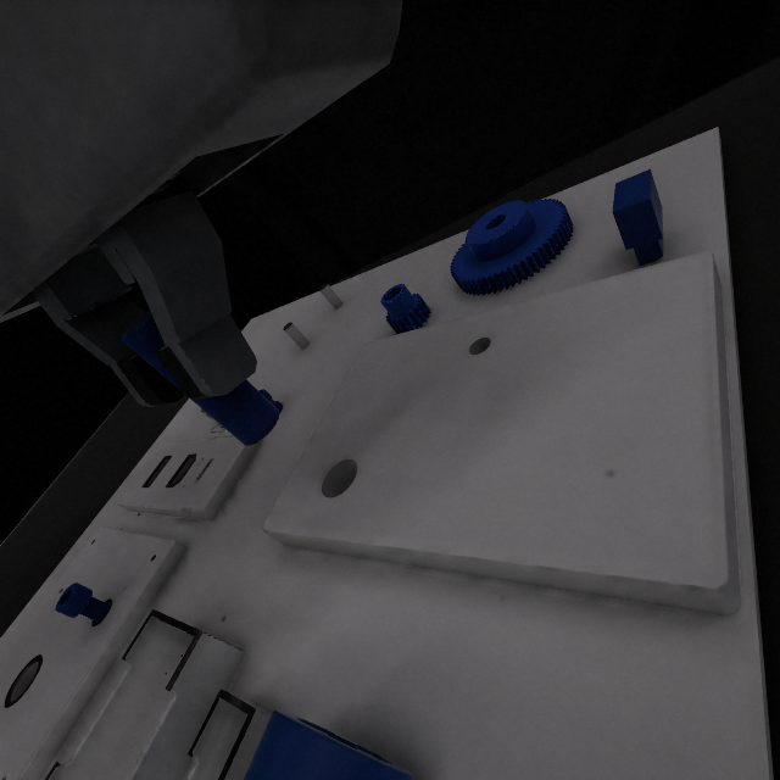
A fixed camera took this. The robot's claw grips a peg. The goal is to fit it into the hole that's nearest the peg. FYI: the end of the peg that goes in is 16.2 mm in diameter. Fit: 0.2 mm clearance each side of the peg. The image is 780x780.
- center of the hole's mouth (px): (339, 477)
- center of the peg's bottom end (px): (261, 427)
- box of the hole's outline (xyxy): [321, 459, 357, 497]
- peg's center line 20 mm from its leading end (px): (218, 388)
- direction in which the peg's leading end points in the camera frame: [0.54, 0.67, 0.51]
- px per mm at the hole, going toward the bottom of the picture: 2.7
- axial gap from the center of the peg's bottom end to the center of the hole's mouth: 35.0 mm
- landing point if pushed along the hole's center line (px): (326, 483)
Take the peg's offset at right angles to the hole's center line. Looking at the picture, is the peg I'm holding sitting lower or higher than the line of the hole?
lower
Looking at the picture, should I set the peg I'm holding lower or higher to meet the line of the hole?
higher
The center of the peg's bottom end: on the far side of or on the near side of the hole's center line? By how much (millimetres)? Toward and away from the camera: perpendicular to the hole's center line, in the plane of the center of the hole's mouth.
3.9 mm to the far side
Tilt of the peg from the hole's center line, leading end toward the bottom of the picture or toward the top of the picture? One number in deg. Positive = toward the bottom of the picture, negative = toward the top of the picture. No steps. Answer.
1.5
